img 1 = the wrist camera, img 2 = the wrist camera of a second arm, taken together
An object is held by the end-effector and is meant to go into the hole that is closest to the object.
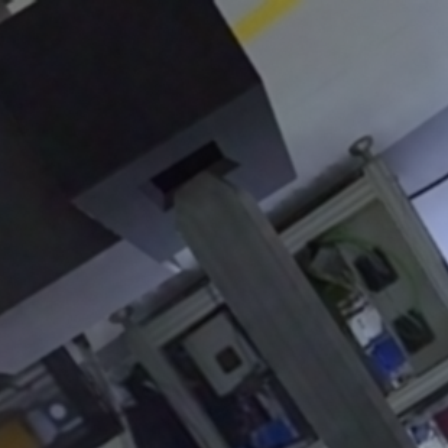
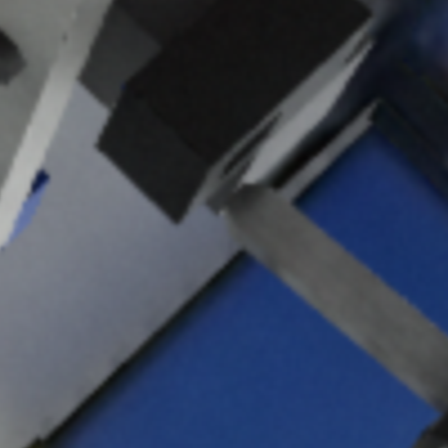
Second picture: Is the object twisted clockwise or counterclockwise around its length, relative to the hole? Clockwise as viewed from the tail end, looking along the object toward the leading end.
counterclockwise
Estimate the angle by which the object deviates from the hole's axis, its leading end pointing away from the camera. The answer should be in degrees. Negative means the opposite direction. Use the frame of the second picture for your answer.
-1
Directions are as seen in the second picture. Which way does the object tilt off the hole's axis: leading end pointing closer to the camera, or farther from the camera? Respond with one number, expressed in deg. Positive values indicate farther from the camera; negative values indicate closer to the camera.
-1
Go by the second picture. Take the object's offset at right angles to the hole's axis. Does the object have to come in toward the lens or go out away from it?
out
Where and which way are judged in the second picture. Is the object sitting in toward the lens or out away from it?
in
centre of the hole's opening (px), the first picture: (192, 174)
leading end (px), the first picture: (195, 183)
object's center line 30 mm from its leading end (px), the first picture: (330, 383)
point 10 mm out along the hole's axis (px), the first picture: (234, 240)
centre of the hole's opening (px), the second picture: (250, 145)
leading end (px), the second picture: (232, 196)
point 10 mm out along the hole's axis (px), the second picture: (293, 186)
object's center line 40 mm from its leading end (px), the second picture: (416, 352)
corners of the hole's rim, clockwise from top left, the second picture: (234, 154), (283, 108), (267, 135), (218, 181)
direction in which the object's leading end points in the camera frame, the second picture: [-0.77, -0.63, 0.08]
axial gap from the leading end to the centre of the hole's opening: 4 mm
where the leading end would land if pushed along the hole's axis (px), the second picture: (214, 179)
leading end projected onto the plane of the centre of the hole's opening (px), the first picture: (176, 153)
